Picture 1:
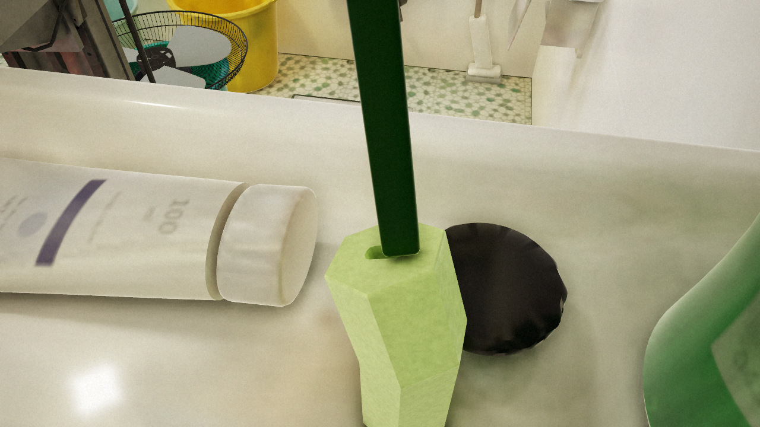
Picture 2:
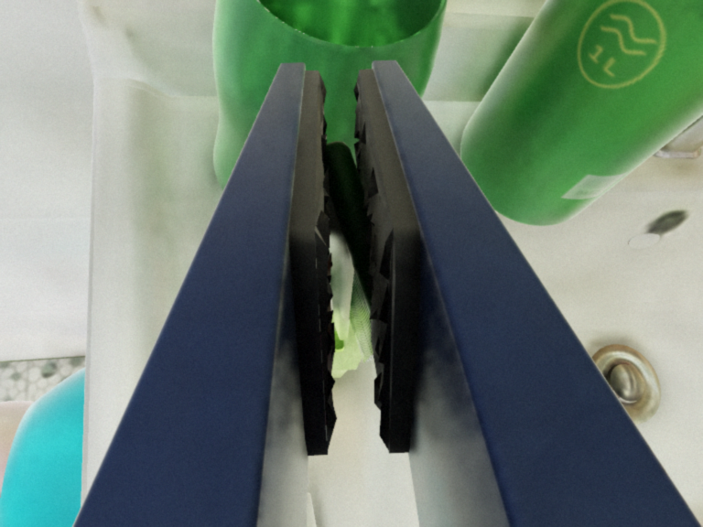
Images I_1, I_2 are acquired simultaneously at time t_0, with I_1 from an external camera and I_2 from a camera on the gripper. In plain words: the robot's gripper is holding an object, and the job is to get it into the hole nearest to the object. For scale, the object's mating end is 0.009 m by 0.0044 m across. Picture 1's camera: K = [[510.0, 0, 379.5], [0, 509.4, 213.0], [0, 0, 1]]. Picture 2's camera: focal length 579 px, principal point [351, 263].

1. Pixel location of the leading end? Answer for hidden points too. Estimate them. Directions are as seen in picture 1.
[401, 252]

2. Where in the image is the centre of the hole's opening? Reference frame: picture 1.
[384, 251]

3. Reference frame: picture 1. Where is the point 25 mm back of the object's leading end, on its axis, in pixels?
[390, 158]

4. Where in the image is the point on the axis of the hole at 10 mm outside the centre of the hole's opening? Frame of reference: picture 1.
[373, 217]

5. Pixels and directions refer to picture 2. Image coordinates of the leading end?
[341, 331]

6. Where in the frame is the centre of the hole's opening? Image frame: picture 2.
[337, 341]

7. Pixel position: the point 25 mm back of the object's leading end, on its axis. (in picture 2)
[341, 325]

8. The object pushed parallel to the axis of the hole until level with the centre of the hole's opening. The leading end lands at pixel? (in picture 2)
[341, 330]

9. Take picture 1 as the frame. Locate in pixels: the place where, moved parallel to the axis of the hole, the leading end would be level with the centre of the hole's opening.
[402, 255]

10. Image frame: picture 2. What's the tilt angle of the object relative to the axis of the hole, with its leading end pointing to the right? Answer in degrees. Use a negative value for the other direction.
0

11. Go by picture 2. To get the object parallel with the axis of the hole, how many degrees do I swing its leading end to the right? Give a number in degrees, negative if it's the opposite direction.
0

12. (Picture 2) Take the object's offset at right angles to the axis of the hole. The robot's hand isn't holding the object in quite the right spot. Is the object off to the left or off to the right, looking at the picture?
It's off to the right.

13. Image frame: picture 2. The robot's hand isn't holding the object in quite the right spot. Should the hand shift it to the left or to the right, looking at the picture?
It should shift it to the left.

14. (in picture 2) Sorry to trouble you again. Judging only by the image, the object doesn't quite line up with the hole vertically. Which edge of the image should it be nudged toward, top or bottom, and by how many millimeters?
Bottom, 5 mm

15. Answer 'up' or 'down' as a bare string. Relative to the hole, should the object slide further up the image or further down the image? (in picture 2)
down

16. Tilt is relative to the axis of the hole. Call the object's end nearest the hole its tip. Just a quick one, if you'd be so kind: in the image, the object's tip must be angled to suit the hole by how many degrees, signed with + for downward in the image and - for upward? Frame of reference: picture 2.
-9°

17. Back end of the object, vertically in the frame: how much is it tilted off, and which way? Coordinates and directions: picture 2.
9°, up

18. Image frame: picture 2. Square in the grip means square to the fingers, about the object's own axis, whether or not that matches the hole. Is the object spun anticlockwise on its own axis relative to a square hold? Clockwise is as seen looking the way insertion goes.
Yes

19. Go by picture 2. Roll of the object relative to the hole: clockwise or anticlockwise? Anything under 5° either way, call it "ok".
Anticlockwise

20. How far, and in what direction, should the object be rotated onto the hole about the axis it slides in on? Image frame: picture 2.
15 degrees clockwise

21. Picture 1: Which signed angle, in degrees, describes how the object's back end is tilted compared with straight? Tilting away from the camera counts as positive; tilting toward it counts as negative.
-5°

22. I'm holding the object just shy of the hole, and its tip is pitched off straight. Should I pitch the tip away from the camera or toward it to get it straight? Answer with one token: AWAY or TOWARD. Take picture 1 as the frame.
TOWARD
